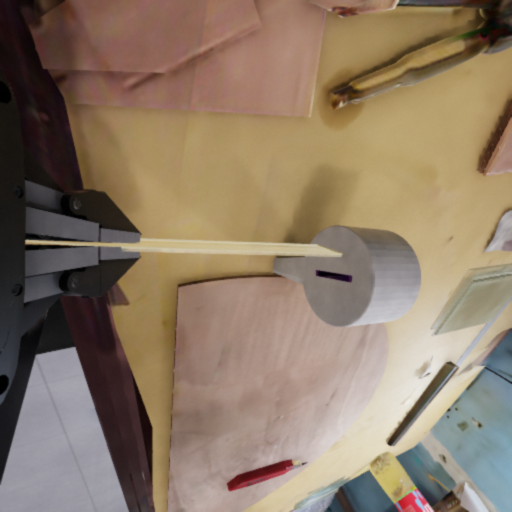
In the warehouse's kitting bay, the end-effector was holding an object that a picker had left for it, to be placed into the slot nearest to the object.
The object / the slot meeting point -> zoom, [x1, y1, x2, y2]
[200, 120, 430, 350]
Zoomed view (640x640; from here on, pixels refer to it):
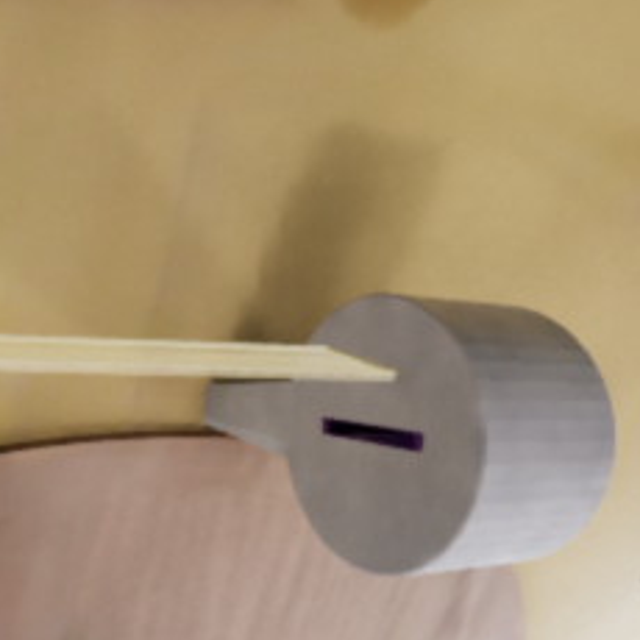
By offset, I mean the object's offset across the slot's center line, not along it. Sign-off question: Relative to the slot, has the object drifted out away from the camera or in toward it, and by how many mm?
In toward the camera, 2.4 mm
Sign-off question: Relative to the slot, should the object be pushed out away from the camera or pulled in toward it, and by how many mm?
Out away from the camera, 2.4 mm
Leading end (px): [364, 362]
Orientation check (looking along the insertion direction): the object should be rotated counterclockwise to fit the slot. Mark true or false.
True
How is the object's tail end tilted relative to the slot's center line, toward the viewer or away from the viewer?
Away
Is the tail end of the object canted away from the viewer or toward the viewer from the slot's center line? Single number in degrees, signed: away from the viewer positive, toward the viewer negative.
+11
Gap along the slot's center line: 3.8 mm
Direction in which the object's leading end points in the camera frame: [0.96, 0.02, 0.28]
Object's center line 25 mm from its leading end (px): [268, 359]
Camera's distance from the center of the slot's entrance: 19.8 cm
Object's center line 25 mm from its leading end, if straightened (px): [279, 358]
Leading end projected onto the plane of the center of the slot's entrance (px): [376, 363]
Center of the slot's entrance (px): [368, 433]
